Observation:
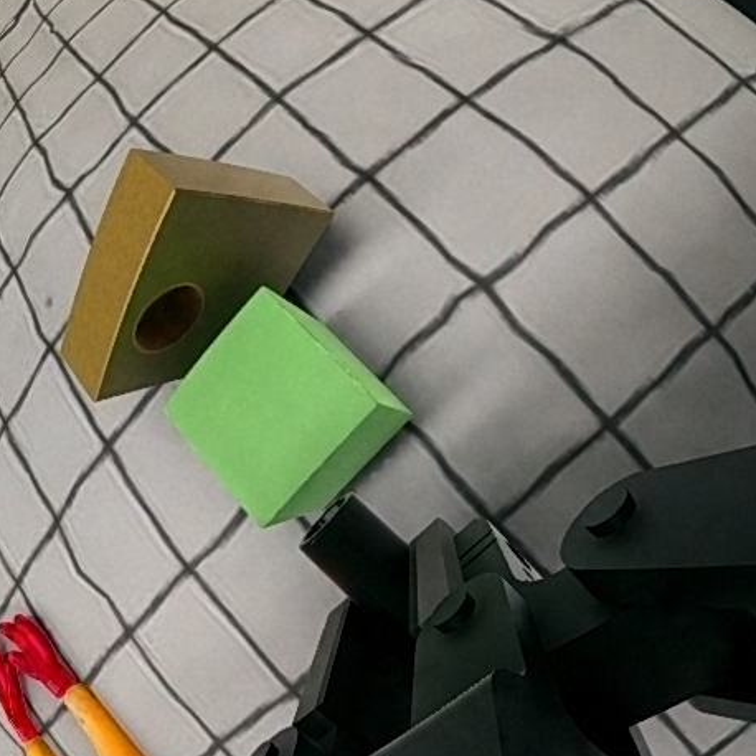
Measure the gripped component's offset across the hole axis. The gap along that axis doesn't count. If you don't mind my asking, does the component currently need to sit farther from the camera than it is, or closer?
farther
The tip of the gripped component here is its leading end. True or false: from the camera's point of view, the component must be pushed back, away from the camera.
True
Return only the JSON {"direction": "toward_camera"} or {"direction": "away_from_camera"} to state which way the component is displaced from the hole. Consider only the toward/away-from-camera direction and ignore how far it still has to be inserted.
{"direction": "toward_camera"}
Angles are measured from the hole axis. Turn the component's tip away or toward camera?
away
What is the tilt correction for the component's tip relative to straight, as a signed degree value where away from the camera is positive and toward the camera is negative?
+15°
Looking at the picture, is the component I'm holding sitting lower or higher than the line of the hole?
lower
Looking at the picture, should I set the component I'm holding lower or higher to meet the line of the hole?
higher
